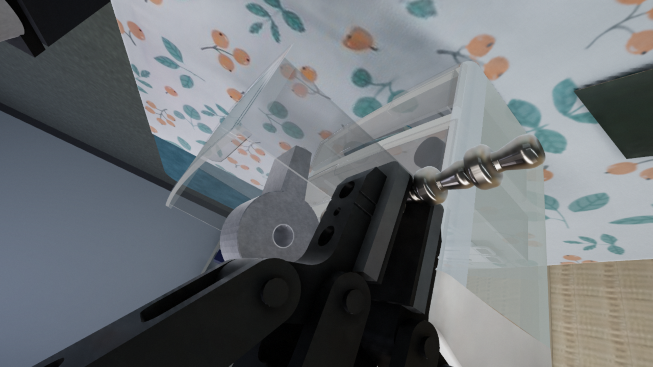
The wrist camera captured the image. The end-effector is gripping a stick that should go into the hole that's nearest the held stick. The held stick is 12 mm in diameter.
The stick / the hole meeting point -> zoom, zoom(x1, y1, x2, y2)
zoom(220, 170, 350, 300)
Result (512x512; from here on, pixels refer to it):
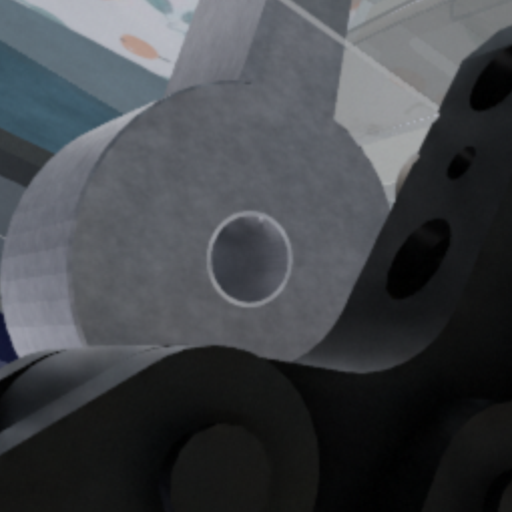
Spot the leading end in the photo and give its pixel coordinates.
(431, 203)
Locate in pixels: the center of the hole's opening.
(250, 258)
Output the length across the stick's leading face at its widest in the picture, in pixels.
108
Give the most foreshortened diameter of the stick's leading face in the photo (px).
80
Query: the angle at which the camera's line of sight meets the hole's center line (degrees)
27
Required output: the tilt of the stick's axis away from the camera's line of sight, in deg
41
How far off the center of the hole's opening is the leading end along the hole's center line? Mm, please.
50 mm
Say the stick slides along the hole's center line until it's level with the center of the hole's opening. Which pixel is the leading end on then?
(233, 236)
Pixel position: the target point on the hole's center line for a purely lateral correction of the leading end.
(452, 233)
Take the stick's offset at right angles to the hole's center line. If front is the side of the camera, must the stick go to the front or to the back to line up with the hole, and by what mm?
To the back, 2 mm.
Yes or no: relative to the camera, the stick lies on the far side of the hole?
No
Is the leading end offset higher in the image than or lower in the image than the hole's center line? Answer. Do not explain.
Higher
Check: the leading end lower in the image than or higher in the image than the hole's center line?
Higher
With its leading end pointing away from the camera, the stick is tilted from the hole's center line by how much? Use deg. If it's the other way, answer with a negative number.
-4
